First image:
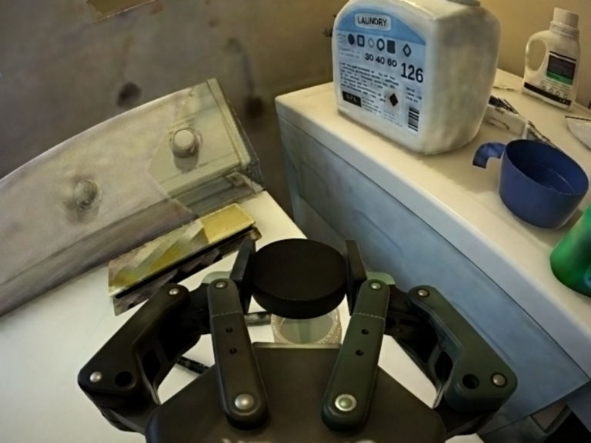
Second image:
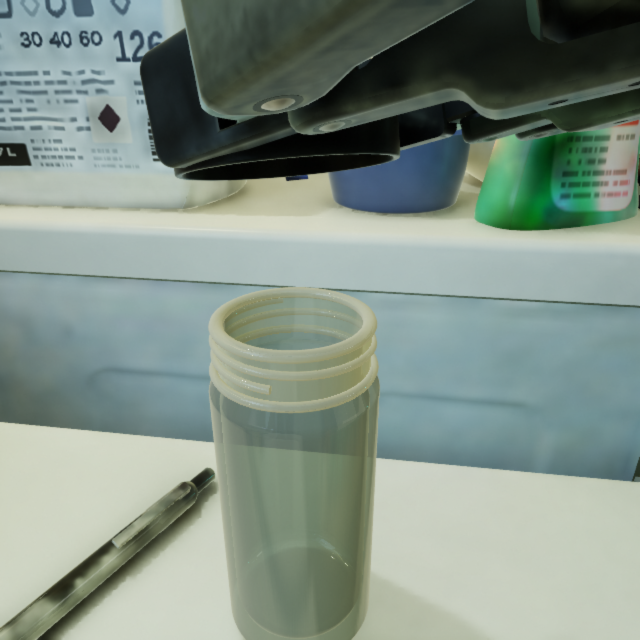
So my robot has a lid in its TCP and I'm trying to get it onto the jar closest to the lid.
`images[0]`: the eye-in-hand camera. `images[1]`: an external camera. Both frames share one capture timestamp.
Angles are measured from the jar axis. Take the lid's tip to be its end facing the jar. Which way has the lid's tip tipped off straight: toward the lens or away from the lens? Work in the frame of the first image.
Toward the lens, by 11°.
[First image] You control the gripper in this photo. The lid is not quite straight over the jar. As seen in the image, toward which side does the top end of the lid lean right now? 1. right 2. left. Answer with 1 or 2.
1
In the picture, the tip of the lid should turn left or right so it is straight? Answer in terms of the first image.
right
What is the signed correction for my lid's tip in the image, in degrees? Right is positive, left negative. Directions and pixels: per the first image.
9°
